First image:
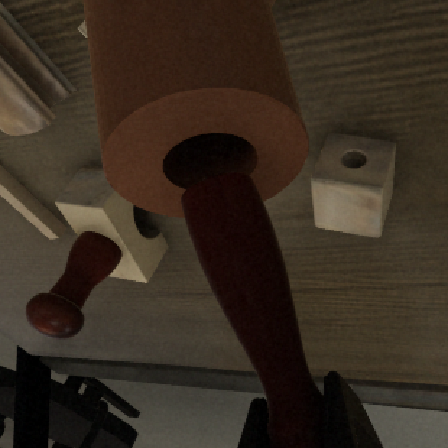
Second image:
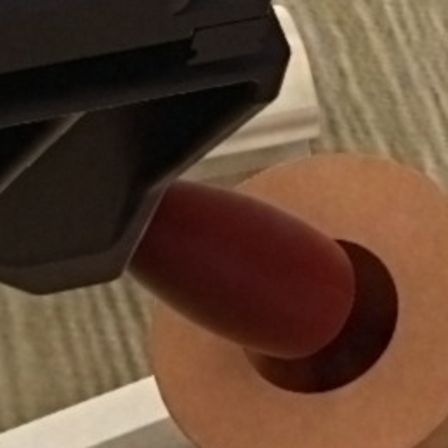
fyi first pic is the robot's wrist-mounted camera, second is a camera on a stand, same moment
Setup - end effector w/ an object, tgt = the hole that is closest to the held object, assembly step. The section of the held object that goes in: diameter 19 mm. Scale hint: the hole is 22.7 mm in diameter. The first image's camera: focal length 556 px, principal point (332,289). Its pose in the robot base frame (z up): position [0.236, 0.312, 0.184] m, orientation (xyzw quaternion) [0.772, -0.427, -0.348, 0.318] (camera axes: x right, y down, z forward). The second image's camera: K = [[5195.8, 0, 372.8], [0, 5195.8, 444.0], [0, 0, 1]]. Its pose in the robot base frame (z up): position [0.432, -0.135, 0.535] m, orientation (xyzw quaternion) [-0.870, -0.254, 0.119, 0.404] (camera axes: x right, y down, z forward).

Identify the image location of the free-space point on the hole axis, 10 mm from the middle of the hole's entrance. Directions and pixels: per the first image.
(218,199)
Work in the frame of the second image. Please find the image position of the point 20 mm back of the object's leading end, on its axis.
(222,258)
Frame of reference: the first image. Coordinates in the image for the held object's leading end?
(216,188)
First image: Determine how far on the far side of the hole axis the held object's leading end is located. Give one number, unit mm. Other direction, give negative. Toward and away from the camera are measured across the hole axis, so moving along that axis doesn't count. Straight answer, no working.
0.4
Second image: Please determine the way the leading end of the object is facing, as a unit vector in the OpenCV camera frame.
[0.50, 0.23, 0.83]
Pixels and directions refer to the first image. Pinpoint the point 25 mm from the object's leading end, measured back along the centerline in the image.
(251,286)
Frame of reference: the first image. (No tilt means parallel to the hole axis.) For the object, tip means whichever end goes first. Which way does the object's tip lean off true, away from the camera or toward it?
Toward
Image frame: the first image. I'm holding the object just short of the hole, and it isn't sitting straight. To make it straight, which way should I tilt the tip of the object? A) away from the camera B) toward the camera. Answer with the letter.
A
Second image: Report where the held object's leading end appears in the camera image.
(300,296)
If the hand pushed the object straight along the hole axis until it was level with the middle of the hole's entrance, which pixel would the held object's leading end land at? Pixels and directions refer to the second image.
(315,315)
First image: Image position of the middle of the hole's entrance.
(211,164)
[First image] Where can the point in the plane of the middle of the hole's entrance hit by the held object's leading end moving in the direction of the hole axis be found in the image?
(211,165)
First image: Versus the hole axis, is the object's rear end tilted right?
yes
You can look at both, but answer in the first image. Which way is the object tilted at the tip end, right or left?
Left
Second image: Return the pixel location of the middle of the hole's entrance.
(318,315)
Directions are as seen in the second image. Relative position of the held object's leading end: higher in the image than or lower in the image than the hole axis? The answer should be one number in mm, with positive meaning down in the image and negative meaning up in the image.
-0.1
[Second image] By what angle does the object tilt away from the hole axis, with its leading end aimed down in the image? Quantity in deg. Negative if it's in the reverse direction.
-6
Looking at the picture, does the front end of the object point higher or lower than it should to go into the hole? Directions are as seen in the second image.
higher
